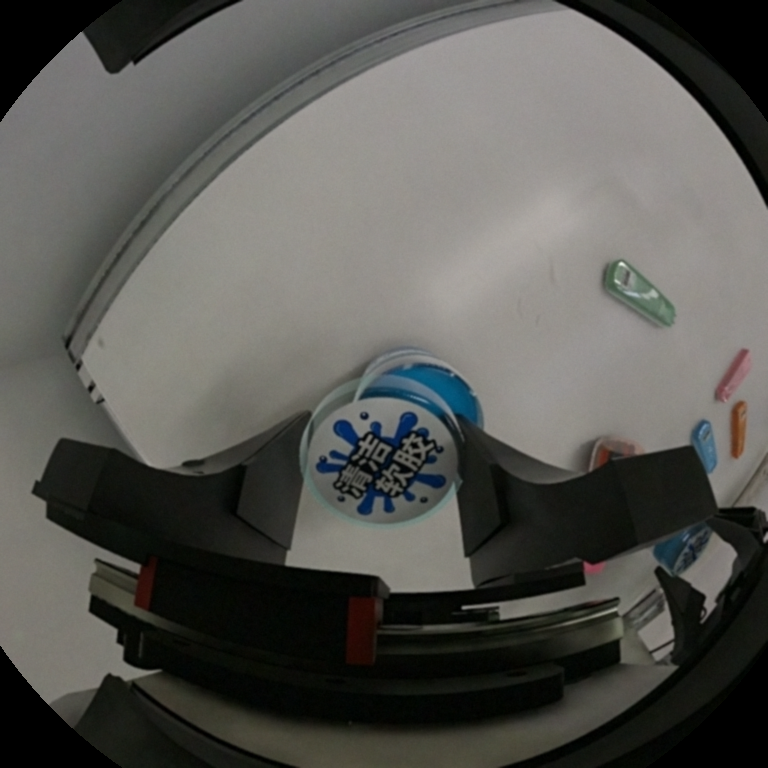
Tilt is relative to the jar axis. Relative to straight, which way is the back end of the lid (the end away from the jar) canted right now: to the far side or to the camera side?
Far side
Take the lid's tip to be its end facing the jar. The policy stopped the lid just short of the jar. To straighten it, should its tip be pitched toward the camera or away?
Its tip should be pitched away from the camera.
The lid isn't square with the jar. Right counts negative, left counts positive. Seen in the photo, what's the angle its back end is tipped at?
2°
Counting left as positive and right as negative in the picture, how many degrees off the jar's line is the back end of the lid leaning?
2°
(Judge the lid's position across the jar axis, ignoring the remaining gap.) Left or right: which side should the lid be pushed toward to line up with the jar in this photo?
right
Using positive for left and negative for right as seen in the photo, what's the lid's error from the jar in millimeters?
+17 mm
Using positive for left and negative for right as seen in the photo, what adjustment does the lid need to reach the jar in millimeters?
-17 mm
